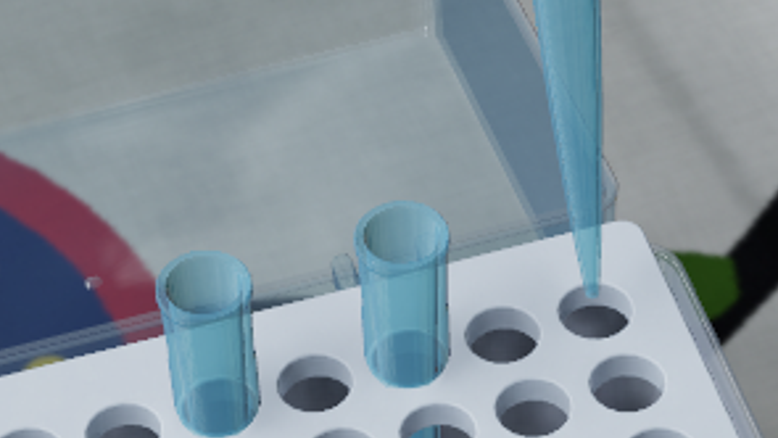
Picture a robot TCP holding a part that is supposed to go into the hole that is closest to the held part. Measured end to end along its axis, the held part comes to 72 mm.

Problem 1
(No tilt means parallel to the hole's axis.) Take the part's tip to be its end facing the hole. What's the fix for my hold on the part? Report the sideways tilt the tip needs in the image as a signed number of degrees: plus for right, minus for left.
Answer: -4°
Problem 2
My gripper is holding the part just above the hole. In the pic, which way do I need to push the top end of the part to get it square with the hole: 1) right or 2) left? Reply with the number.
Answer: 1
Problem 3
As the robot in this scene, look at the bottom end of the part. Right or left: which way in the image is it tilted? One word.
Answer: right
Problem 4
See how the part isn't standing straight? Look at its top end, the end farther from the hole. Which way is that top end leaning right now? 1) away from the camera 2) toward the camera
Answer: 1
